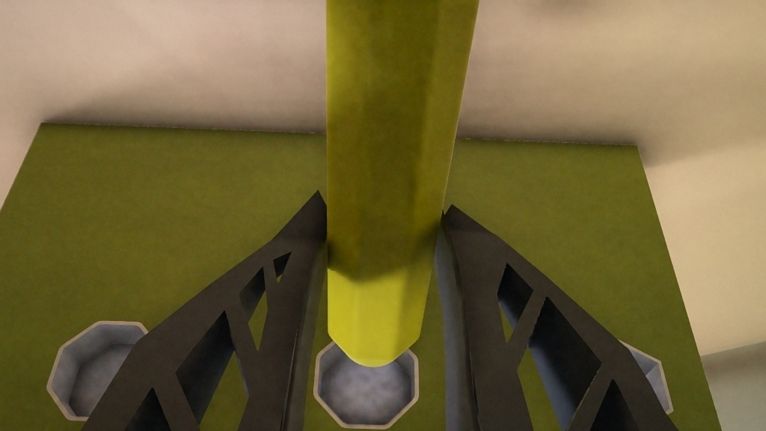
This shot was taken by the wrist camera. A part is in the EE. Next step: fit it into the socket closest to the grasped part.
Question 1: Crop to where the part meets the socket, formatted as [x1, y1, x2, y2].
[170, 11, 590, 431]
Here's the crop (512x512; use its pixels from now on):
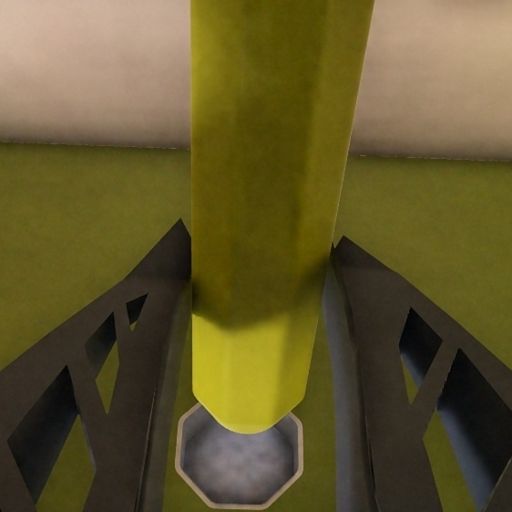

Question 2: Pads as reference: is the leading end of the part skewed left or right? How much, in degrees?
0 degrees

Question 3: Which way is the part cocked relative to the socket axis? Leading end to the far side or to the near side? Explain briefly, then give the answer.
If it were straight, the part would be seen about 25° from end-on
It's seen about 33° from end-on
Its back end leans 33 - 25 = 8° to the far side, so its leading end points to the near side
Answer: Near side

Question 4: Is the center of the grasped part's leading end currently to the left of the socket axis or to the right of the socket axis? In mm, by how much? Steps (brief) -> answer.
Leading end at [246, 401], socket at [239, 445]
Gap along the axis ≈ 19.5 mm
Pushed straight in, it lands at [244, 447]
Its miss has a component of 4.4 px right
Scale that way ≈ 5.44 px/mm
Offset = 4.4 / 5.44 = 0.8 mm
Answer: Right, 0.8 mm

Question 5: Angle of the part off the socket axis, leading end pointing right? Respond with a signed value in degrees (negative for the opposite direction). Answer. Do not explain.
-1
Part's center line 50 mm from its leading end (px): [267, 164]
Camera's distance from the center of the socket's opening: 14.7 cm
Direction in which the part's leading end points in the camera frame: [-0.06, 0.69, 0.72]
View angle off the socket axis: 22 degrees
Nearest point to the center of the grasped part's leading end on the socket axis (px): [242, 399]
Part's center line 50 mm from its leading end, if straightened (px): [258, 207]
